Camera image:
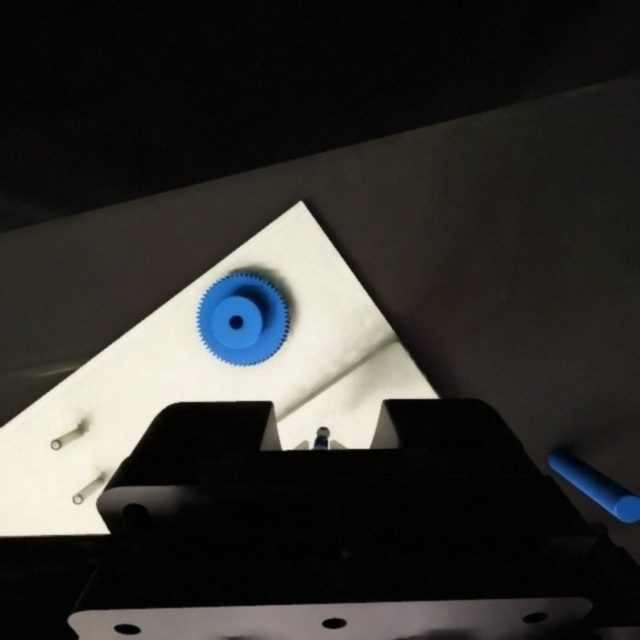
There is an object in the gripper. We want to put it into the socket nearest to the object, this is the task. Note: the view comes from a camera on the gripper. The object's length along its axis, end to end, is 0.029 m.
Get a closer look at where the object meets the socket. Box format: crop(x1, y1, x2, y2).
crop(260, 390, 360, 490)
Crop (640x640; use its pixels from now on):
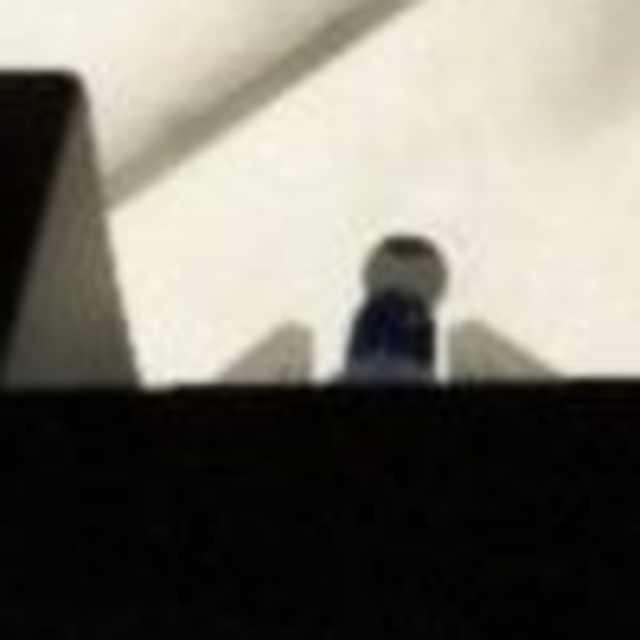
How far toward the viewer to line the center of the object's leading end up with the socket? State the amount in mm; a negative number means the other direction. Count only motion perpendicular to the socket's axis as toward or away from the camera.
-4.0
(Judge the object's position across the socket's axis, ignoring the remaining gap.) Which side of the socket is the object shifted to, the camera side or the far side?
The camera side, 4.0 mm.
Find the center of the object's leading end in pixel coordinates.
(393, 331)
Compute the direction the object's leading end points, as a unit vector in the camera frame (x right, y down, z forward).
[0.04, 0.02, 1.00]
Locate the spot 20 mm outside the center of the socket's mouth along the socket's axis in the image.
(397, 376)
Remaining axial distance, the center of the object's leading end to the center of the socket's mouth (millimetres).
19.7 mm
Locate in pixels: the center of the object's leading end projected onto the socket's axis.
(397, 374)
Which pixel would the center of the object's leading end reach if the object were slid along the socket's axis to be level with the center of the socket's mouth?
(401, 238)
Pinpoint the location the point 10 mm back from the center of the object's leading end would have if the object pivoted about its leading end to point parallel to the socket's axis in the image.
(388, 388)
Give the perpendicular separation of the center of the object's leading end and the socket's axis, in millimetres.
4.1
